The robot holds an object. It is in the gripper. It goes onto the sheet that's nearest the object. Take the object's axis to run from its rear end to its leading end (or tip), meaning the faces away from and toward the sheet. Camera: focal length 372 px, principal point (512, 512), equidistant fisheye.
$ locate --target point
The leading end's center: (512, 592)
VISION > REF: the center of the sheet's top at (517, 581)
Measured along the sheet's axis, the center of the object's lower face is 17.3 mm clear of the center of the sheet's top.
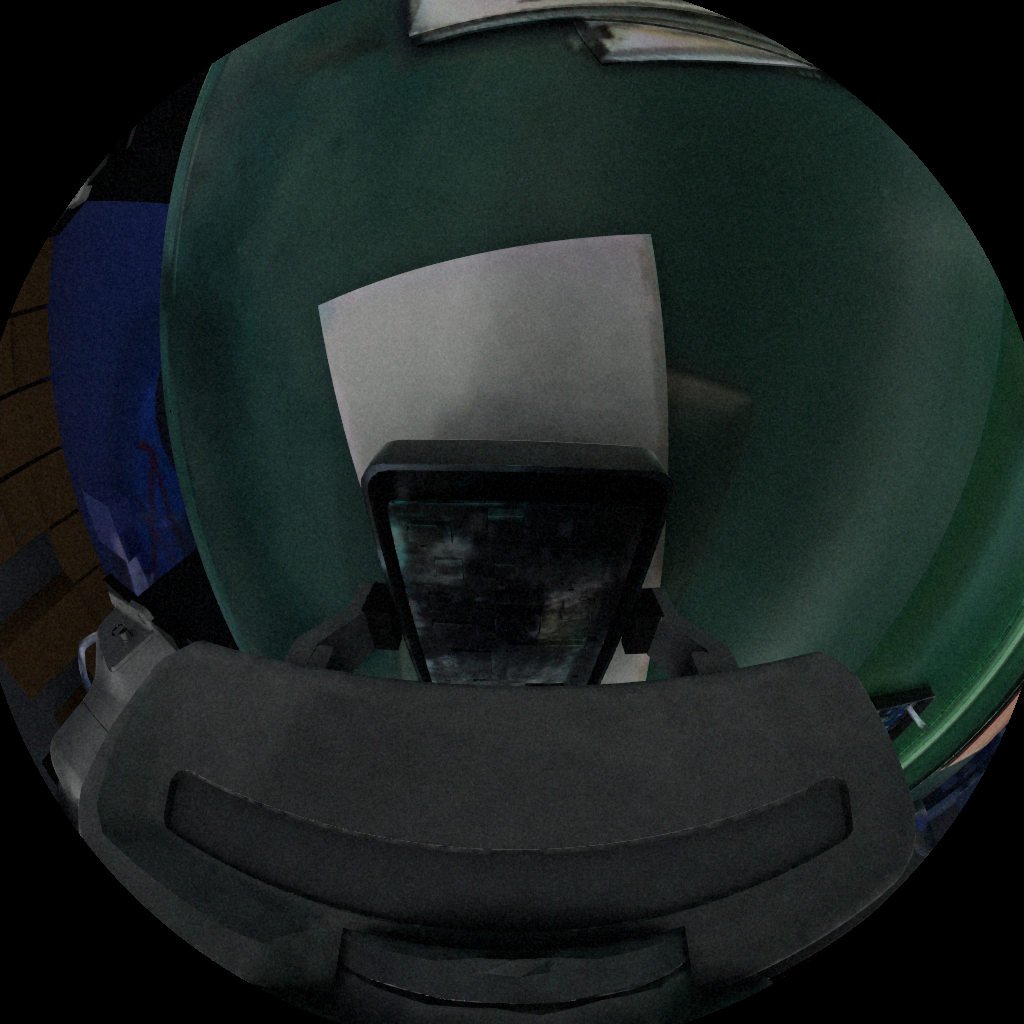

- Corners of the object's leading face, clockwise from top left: (380, 437), (655, 445), (586, 672), (432, 669)
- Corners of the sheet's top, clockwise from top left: (316, 302), (652, 233), (639, 733), (453, 726)
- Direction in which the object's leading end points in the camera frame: [0.01, -0.60, 0.80]
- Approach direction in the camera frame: [0.17, -0.44, 0.88]
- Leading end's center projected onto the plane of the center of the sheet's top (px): (520, 565)
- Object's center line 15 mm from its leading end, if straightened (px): (505, 621)

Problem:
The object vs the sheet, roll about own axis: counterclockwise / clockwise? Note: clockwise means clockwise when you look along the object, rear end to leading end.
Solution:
Clockwise

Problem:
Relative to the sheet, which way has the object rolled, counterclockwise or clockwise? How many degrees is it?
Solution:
11 degrees clockwise

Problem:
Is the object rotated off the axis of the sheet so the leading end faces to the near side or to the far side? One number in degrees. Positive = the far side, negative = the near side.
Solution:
-8

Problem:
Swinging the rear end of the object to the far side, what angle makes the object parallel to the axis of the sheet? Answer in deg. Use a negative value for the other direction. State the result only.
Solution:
-8

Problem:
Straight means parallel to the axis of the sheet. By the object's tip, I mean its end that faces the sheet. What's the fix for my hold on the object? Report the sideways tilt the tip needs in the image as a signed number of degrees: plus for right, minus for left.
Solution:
11°

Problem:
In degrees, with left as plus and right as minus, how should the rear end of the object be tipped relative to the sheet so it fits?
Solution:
+11°

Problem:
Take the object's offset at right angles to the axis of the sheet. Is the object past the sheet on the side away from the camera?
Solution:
No

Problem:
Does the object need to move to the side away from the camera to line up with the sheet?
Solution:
Yes
